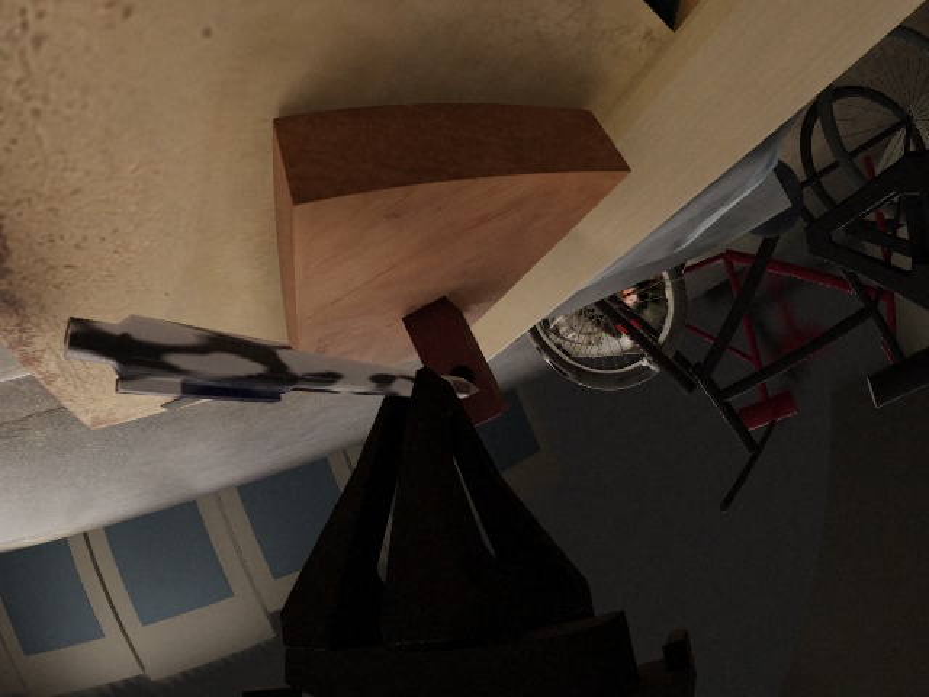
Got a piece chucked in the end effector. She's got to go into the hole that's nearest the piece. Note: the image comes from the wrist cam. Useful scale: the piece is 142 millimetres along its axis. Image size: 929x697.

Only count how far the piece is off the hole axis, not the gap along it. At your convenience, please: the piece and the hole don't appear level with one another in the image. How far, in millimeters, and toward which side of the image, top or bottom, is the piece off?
Toward the bottom, 5.0 mm
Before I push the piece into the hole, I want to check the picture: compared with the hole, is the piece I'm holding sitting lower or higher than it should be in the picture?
lower
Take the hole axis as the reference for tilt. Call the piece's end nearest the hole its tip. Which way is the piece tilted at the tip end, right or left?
Right
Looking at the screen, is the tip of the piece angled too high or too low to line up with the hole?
Too low
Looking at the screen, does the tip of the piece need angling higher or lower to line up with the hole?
Higher
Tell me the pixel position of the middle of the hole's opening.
[461, 378]
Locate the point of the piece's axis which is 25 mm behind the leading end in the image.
[449, 387]
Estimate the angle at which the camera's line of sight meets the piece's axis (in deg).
24
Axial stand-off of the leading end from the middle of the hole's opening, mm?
Unclear when looking along the axis: roughly 0 to 14 mm. A side view would settle it.
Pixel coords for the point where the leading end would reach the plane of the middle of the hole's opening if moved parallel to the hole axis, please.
[479, 390]
